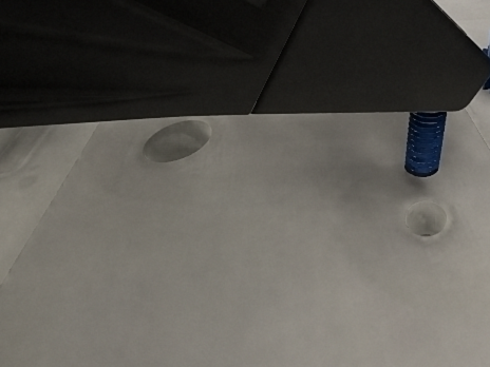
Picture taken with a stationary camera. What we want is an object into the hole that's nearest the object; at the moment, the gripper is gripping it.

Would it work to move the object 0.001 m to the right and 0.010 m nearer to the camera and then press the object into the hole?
Not yet. Swing the object's rear end 6° to the left and 10° nearer to the camera, pivoting on its lower end. Then make that move, and slide it straight in.

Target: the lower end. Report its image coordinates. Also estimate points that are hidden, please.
(421, 166)

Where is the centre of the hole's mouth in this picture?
(425, 217)

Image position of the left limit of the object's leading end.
(404, 165)

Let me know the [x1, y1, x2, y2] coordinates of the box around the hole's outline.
[405, 201, 446, 235]

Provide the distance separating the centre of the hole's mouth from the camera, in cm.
8.4 cm

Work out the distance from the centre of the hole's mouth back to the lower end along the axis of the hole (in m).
0.006

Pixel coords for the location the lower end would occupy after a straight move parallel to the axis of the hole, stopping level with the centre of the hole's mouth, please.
(421, 183)

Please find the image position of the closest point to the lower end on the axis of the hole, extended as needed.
(425, 201)
